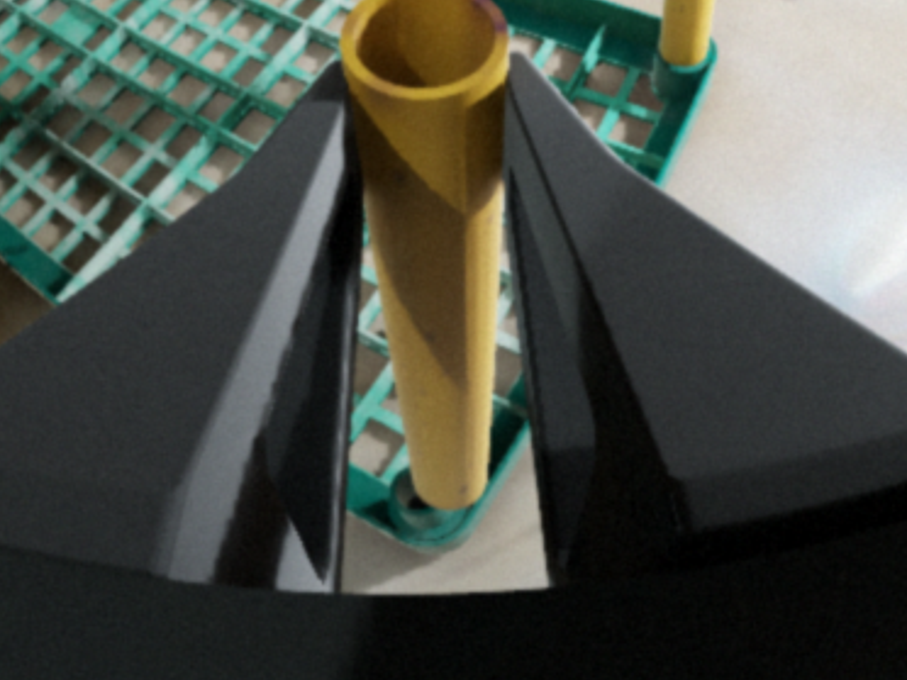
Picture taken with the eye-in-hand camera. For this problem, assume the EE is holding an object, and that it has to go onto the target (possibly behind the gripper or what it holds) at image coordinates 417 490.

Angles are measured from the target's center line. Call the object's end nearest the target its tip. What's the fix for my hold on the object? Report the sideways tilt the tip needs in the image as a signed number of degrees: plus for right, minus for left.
5°

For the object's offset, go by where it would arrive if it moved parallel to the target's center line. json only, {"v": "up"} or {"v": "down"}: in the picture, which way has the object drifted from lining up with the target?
{"v": "up"}

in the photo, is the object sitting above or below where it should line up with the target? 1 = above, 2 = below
1

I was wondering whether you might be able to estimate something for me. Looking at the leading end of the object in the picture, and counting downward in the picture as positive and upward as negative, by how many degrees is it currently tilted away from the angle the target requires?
+3°

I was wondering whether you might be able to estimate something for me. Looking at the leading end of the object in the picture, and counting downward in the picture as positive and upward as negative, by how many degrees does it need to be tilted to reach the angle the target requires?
-3°

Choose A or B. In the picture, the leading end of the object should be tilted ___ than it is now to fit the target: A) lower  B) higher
B

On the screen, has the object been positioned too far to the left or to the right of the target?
It has been positioned too far to the right.

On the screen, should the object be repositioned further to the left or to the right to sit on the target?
It should be repositioned further to the left.

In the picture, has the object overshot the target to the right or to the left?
It has overshot to the right.
